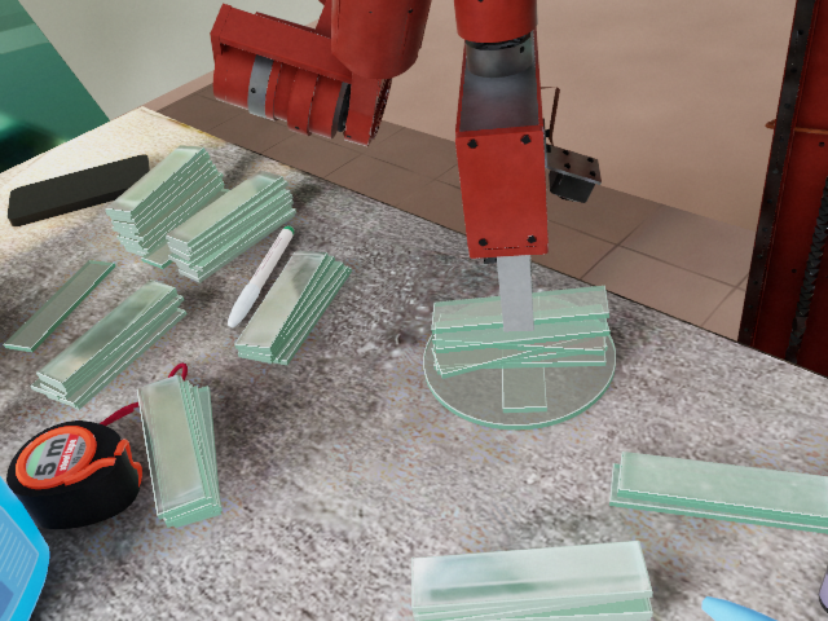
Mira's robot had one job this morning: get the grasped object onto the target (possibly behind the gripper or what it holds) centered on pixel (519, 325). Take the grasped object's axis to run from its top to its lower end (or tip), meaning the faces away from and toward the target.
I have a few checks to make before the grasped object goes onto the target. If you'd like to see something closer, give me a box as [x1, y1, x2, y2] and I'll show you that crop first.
[410, 190, 720, 500]
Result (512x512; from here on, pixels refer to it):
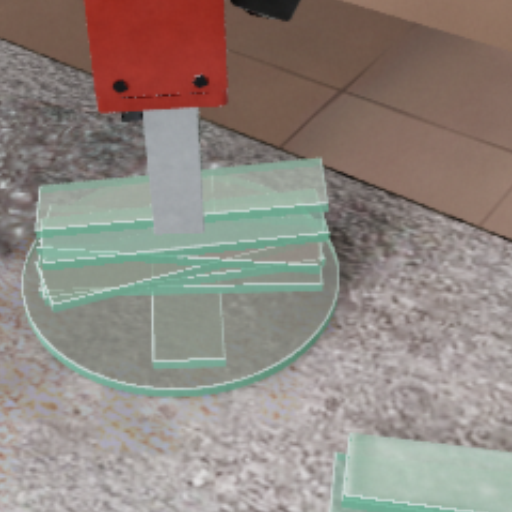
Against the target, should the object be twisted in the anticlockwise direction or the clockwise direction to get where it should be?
anticlockwise
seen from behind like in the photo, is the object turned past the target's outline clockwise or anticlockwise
clockwise
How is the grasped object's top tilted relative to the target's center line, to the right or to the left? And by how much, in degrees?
left, 4°
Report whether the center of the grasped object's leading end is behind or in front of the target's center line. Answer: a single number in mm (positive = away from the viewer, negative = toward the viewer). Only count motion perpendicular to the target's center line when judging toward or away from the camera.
0
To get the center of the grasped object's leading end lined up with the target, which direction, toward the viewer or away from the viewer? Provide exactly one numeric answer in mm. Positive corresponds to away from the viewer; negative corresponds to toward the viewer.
0
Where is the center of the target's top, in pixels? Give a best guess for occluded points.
(180,224)
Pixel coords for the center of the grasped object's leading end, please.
(179,201)
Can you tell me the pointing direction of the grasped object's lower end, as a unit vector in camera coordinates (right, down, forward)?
[0.20, 0.76, 0.62]
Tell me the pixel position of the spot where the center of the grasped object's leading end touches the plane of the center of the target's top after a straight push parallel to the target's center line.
(180,225)
